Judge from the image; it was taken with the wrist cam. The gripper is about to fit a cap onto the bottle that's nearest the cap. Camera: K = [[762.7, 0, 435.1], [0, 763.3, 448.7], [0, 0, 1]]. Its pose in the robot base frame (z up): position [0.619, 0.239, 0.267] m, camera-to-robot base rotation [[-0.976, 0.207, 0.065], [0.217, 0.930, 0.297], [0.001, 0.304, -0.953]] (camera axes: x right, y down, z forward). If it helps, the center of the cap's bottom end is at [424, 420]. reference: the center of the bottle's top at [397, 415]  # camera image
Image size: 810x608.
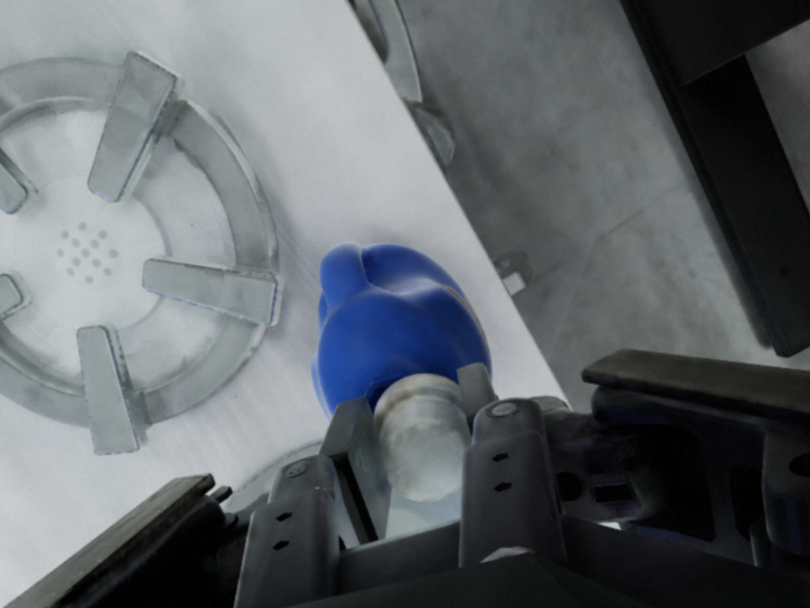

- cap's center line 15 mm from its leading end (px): [425, 447]
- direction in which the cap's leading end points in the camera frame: [-0.03, -0.44, 0.90]
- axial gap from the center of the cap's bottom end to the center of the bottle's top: 3.5 mm
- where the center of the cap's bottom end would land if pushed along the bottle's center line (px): [424, 416]
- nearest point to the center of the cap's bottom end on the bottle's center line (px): [396, 419]
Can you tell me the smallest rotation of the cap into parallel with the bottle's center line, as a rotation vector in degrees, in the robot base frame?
[9, 0, 0]
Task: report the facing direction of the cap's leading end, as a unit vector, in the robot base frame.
[0.00, -0.15, -0.99]
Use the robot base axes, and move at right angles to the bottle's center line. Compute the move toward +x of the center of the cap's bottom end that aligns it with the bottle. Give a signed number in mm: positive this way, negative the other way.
+6.5
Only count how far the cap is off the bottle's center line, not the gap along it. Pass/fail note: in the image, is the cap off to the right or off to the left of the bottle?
Off to the right
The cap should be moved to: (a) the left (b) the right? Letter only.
a
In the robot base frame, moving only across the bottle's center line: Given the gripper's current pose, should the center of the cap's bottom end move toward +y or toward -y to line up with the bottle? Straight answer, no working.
-y
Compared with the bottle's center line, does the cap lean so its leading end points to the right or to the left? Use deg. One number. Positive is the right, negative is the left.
-3
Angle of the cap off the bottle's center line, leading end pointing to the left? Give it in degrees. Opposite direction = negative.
+3
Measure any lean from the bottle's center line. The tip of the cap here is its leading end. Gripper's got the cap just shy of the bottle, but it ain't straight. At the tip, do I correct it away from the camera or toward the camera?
Away
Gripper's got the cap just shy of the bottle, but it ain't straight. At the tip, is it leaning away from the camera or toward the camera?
Toward
